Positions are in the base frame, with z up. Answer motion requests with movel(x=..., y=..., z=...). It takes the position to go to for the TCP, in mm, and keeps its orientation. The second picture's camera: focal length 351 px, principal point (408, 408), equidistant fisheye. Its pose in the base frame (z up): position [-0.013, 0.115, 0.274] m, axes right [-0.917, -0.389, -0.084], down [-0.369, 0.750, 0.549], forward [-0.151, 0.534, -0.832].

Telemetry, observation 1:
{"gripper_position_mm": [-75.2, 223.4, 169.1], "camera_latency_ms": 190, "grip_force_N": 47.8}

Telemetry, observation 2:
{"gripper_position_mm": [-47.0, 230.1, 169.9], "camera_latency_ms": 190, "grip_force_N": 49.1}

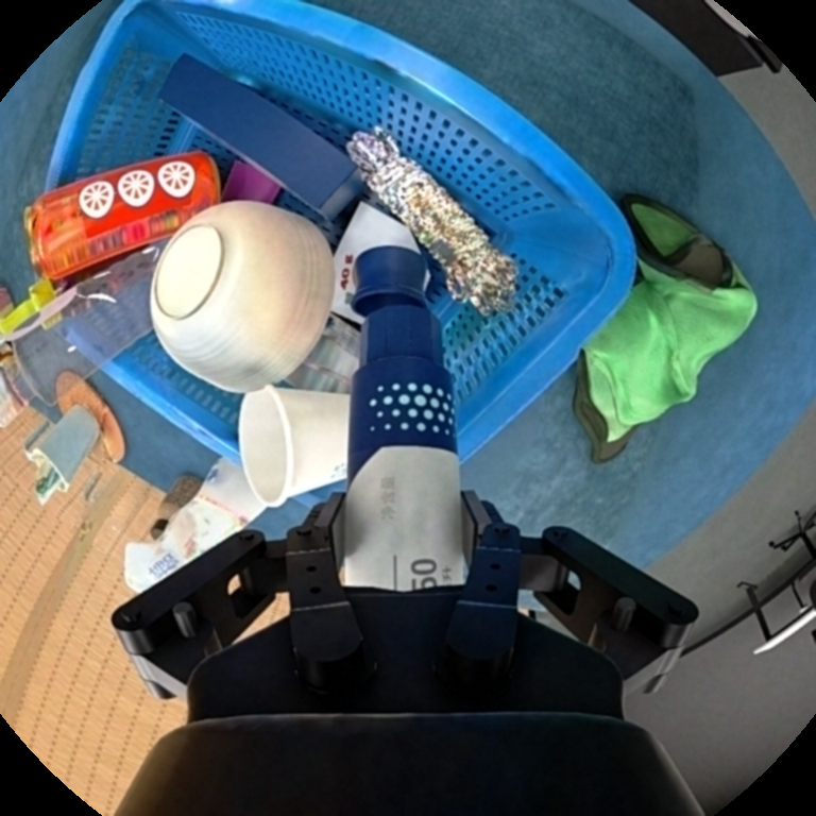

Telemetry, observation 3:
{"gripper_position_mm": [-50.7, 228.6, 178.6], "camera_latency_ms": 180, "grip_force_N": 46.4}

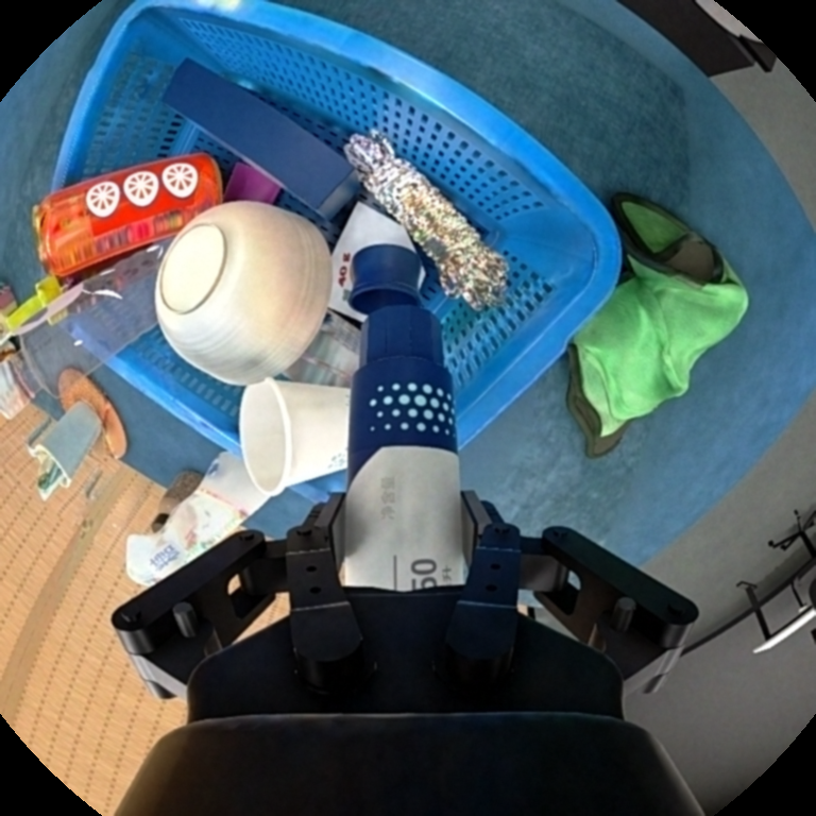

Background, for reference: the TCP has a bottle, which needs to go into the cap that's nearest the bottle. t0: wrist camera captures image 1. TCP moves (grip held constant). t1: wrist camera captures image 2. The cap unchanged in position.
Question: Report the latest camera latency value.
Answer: 180 ms
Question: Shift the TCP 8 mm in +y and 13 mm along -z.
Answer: movel(x=-50.7, y=236.6, z=165.6)
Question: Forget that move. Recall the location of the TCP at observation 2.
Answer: [-47.0, 230.1, 169.9]
